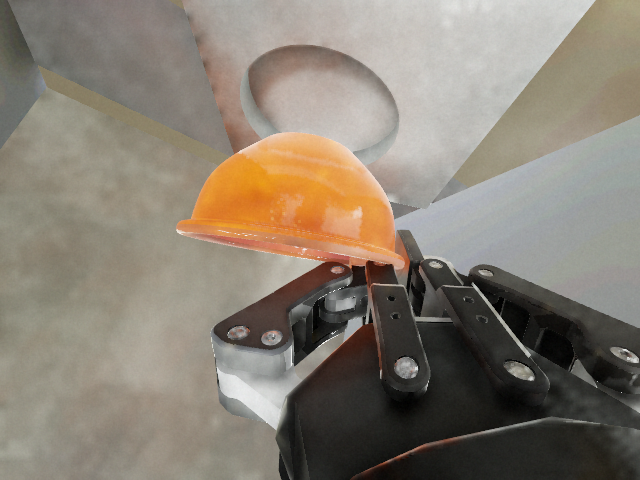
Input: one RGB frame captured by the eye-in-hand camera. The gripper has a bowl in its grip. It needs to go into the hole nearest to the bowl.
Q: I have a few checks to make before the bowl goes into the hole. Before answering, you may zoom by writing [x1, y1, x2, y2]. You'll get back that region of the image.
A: [200, 0, 560, 360]
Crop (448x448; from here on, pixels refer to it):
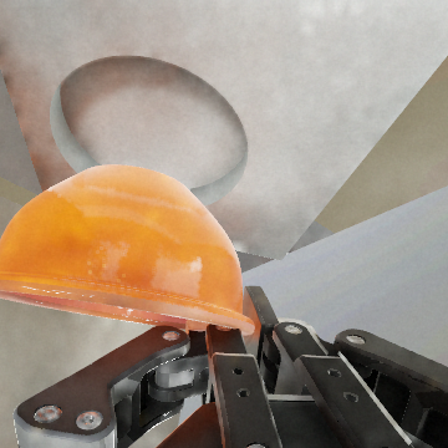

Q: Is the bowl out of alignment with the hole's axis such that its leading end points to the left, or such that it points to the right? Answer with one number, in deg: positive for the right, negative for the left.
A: -7

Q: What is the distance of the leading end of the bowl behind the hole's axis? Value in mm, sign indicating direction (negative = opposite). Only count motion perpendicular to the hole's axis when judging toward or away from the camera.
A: +10.9

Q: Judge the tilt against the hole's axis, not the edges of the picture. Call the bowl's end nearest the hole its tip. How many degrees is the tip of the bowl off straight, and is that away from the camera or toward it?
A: 15°, toward the camera
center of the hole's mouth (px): (146, 151)
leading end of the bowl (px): (136, 190)
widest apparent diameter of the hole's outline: 205 px
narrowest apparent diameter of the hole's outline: 146 px
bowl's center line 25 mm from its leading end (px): (126, 248)
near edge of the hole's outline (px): (172, 63)
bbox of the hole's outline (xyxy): [50, 55, 248, 211]
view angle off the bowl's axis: 69 deg
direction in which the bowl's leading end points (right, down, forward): [0.15, -0.98, 0.10]
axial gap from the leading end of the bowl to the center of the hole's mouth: 11.7 mm
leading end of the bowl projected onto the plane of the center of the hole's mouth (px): (142, 168)
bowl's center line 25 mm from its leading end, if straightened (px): (121, 241)
